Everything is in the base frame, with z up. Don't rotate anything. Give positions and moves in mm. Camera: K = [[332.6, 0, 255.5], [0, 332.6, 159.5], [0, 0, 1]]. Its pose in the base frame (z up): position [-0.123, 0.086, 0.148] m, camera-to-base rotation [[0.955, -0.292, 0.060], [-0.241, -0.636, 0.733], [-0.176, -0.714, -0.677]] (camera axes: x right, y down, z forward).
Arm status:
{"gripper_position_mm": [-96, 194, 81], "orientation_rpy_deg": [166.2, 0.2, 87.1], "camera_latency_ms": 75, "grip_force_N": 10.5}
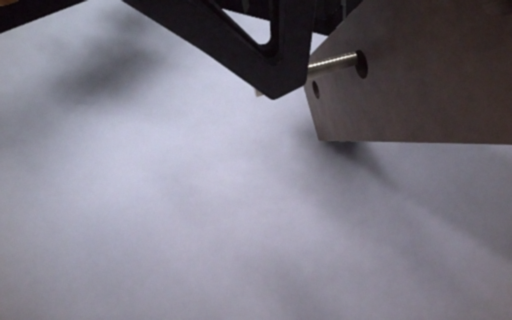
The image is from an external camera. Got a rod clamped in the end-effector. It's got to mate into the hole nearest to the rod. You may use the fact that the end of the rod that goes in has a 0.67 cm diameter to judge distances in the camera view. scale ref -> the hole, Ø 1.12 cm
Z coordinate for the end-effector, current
81 mm

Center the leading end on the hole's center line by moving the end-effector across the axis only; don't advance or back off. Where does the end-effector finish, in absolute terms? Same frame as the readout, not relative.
[-96, 194, 78]
